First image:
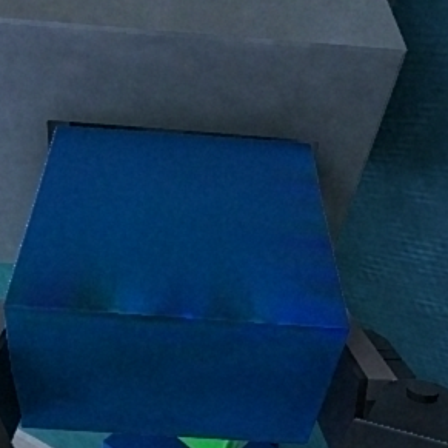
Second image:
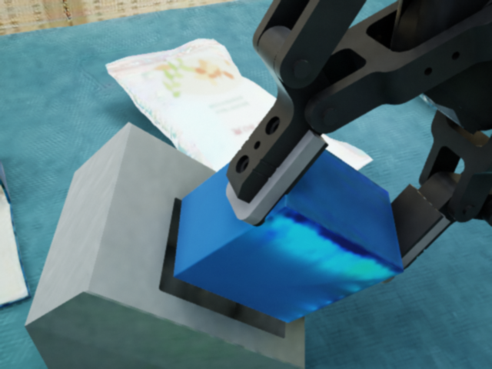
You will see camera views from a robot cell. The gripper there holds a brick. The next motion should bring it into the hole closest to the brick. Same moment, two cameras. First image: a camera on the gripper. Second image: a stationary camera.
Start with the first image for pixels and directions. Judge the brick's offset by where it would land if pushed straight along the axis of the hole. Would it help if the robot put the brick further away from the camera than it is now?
Yes
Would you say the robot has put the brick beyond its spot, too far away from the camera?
No
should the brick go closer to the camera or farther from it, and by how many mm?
farther from the camera, 2.6 mm
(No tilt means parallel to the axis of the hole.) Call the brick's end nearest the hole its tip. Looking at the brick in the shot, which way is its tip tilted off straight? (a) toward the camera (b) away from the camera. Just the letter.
b
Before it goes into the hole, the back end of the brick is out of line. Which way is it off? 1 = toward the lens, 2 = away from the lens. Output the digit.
1
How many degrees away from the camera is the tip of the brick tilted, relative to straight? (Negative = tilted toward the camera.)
4°
